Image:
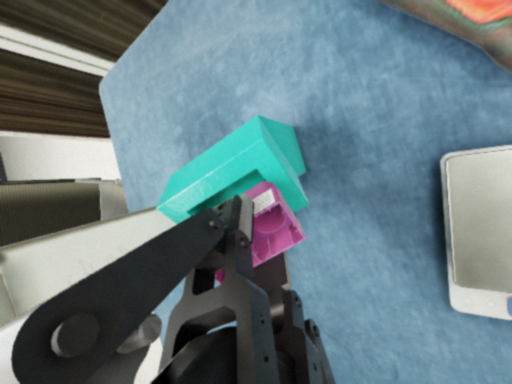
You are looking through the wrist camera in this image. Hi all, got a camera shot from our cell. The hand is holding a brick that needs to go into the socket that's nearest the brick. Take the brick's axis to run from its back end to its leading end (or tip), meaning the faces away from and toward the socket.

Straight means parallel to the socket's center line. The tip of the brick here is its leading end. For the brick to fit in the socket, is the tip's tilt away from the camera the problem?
Yes
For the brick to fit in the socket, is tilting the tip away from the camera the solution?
No
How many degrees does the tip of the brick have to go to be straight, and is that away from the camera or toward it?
9.9°, toward the camera
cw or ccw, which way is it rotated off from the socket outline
cw
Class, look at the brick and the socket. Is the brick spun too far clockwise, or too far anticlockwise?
clockwise
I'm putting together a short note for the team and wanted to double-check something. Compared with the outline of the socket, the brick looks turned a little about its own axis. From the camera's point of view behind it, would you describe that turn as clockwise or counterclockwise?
Clockwise
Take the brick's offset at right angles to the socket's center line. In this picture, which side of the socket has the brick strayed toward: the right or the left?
It has strayed toward the right.
